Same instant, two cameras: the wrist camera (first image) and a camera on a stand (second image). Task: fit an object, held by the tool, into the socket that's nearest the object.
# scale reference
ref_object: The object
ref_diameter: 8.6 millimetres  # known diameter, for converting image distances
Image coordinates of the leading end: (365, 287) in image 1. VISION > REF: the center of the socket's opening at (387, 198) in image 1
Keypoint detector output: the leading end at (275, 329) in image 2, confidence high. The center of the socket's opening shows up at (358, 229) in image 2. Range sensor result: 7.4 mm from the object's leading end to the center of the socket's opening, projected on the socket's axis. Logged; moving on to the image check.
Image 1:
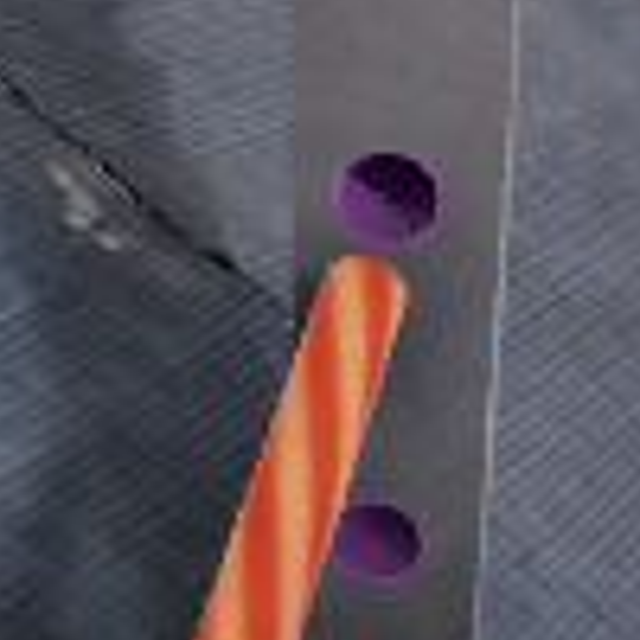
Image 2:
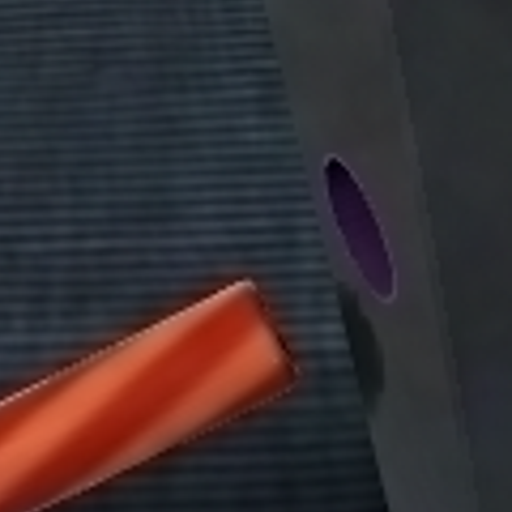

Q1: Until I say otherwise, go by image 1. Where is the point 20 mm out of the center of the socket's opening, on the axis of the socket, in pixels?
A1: (370, 293)
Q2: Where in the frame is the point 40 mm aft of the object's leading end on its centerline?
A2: (271, 569)
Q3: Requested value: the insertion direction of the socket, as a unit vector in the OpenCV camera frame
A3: [0.19, -0.62, 0.76]
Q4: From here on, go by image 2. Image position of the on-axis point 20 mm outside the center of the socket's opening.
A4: (91, 338)
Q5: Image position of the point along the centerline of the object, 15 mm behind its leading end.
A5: (95, 419)
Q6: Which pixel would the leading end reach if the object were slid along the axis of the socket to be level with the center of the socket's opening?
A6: (366, 290)
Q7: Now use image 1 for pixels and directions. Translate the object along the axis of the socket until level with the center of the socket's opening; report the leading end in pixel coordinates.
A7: (372, 252)
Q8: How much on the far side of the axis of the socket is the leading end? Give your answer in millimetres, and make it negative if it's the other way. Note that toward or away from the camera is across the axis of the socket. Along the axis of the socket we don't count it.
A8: +6.7
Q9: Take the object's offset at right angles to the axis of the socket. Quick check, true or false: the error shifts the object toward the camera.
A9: False
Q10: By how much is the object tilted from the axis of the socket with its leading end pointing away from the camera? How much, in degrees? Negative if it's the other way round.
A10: -12
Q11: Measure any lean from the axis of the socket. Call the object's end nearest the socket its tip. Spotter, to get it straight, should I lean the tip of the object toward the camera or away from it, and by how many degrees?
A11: Away from the camera, 12°
